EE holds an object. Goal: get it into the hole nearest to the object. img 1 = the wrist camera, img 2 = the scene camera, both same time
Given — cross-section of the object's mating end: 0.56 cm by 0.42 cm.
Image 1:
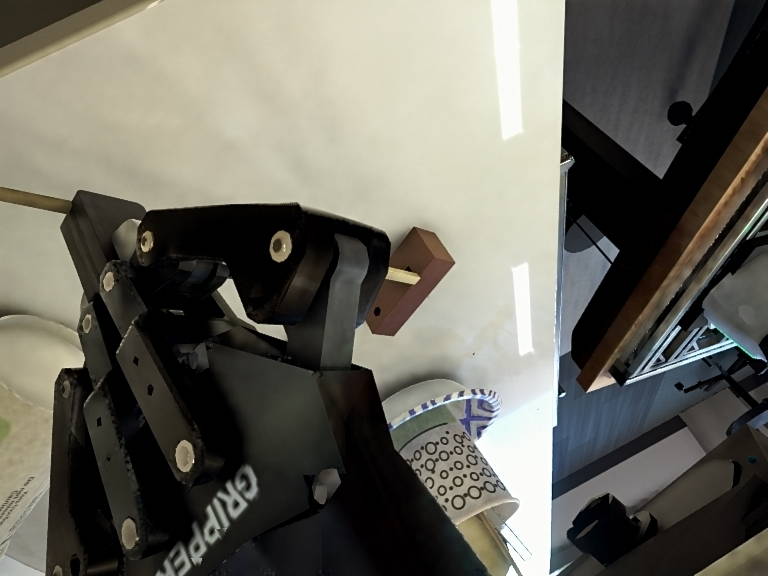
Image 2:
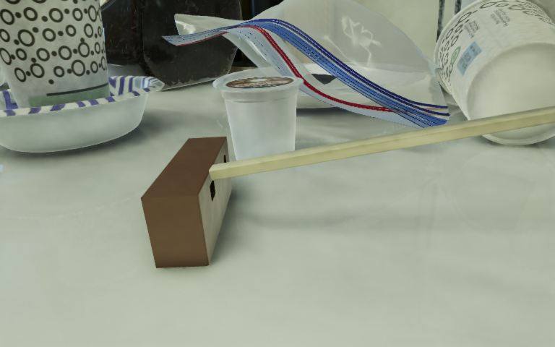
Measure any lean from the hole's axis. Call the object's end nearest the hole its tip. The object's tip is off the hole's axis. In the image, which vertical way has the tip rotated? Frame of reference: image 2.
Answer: Down

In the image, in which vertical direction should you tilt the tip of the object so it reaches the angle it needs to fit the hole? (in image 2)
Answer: Up

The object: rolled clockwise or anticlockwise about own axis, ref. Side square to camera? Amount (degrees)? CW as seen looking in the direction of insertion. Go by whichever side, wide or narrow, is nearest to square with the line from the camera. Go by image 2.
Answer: Can't tell exactly from this view: somewhere between 1° anticlockwise and 32° anticlockwise. I'd look again from closer, or from another side.

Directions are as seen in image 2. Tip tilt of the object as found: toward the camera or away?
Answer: As found, the tip is tilted 10° away from the camera.

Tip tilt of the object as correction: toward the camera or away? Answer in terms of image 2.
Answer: As correction, the tip should be tilted 10° toward the camera.

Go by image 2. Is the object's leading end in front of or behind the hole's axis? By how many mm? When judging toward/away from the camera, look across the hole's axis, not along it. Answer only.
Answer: In front, 7.5 mm

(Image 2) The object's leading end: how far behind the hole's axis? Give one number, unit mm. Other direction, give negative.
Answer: -7.5

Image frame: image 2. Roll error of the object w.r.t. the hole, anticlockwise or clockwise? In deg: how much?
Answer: Unclear from this view: probably between 6° clockwise and 25° anticlockwise. I'd look again from closer, or from another side.

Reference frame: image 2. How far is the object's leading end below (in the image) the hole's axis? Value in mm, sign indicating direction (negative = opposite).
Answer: -6.5

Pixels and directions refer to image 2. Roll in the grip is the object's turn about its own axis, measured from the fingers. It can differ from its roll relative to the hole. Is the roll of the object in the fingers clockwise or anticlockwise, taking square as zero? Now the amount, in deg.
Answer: Can't tell exactly from this view: somewhere between 22° clockwise and 9° anticlockwise. A closer look or another angle would help.
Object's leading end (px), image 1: [415, 278]
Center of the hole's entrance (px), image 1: [407, 274]
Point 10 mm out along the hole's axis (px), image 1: [394, 271]
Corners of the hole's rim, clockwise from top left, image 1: [408, 265], [413, 273], [405, 282], [400, 275]
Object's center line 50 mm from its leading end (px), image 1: [361, 267]
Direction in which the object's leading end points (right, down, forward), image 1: [0.60, 0.10, 0.80]
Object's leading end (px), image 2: [212, 172]
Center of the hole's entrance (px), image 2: [212, 189]
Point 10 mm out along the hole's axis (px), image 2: [238, 188]
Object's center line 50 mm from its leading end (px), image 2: [348, 149]
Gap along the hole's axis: 1.8 mm
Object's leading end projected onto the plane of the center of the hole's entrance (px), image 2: [207, 172]
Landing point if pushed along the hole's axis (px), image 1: [417, 279]

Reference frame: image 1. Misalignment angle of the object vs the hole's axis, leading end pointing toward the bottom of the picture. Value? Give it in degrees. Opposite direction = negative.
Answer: 0

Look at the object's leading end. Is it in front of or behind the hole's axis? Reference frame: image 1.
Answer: In front

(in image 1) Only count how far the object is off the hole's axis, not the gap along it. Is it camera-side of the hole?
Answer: Yes.
